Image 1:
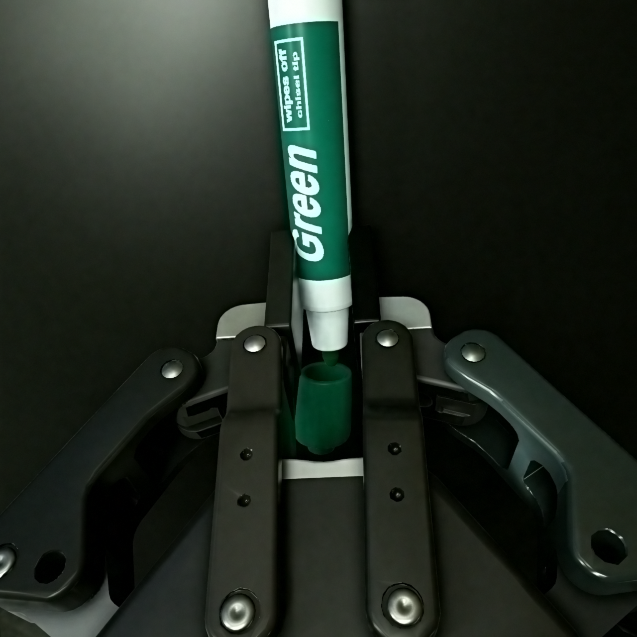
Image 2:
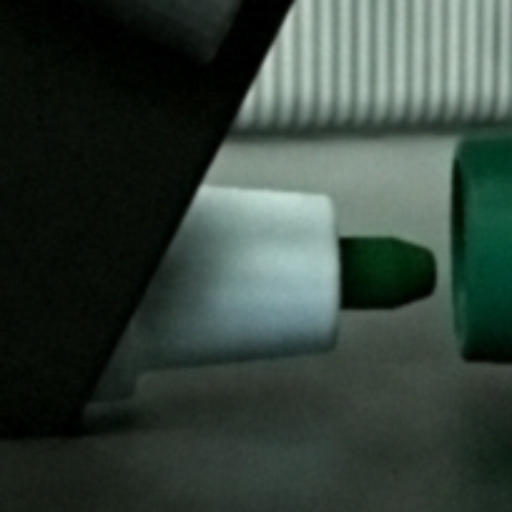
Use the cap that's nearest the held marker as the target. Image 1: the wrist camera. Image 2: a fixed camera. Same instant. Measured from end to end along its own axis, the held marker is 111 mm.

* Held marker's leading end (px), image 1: (331, 364)
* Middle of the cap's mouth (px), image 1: (325, 372)
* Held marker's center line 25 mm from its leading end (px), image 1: (325, 289)
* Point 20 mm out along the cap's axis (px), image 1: (325, 311)
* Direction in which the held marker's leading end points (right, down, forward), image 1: [0.07, 0.93, 0.37]
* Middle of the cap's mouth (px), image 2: (459, 249)
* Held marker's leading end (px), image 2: (434, 272)
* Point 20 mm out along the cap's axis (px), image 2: (168, 256)
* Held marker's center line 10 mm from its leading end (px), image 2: (291, 274)
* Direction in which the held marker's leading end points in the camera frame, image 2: [0.98, -0.02, 0.19]
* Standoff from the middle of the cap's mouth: 2 mm
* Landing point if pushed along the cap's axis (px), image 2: (458, 271)
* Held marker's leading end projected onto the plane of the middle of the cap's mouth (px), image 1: (331, 369)

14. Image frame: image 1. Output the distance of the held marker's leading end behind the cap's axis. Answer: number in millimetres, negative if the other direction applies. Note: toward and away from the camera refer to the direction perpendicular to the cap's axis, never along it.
2

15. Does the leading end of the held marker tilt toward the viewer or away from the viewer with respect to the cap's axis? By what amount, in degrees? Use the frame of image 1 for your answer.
1 degree away

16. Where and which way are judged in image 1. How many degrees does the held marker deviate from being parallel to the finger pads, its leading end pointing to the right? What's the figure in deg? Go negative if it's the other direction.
0

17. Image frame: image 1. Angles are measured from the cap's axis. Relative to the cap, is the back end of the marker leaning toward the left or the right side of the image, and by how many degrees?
Toward the left side, 4 degrees

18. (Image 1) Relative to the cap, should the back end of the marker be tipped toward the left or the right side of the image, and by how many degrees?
Toward the right side, 4 degrees

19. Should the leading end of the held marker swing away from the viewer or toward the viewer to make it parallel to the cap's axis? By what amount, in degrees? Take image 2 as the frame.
4 degrees toward
